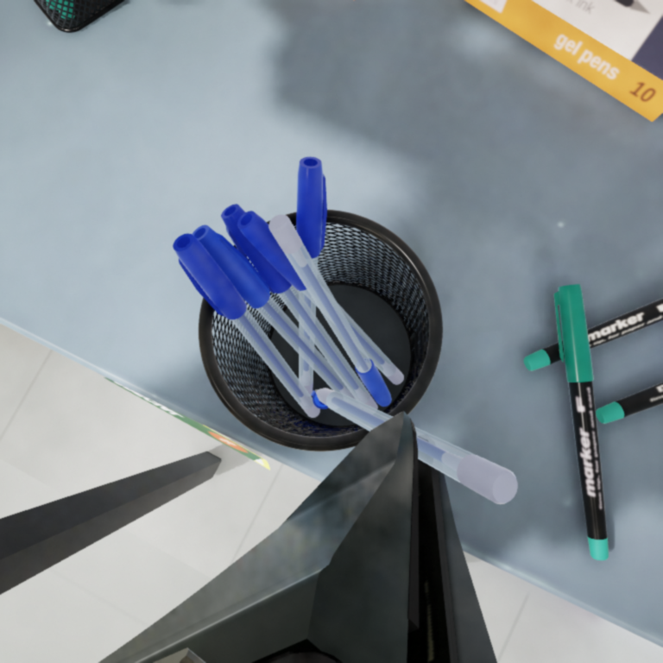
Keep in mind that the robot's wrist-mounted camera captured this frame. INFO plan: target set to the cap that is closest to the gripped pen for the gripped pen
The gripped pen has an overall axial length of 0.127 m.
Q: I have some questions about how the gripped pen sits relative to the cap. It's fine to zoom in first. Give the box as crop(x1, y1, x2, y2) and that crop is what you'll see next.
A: crop(270, 340, 370, 440)
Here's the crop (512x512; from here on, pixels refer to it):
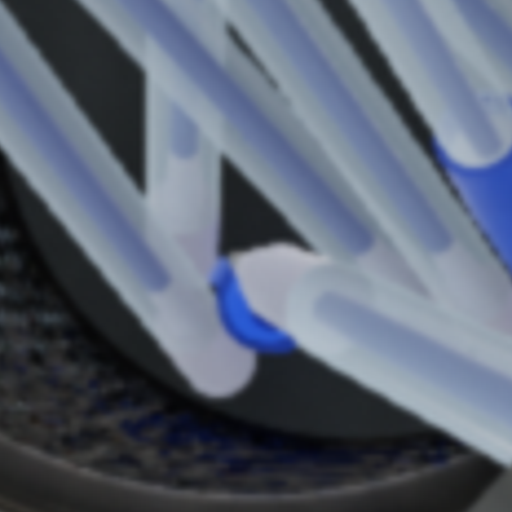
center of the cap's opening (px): [267, 300]
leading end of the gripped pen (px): [230, 257]
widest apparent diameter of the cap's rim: 83 px
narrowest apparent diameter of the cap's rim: 81 px
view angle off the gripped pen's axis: 20.5°
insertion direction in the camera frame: [0.01, 0.15, 0.99]
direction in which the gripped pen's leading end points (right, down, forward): [-0.34, -0.05, 0.94]
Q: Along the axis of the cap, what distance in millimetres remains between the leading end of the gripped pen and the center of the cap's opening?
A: Can't tell exactly from nearly end-on: roughly 0 to 25 mm. A side view would settle it.
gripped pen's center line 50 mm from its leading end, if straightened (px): [198, 234]
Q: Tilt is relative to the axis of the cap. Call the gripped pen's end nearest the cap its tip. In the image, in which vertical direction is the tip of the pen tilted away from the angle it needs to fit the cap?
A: Up
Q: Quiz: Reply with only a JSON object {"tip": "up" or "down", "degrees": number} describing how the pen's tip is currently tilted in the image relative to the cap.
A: {"tip": "up", "degrees": 10.8}
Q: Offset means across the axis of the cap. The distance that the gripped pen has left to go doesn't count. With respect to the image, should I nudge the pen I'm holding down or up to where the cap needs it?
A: down
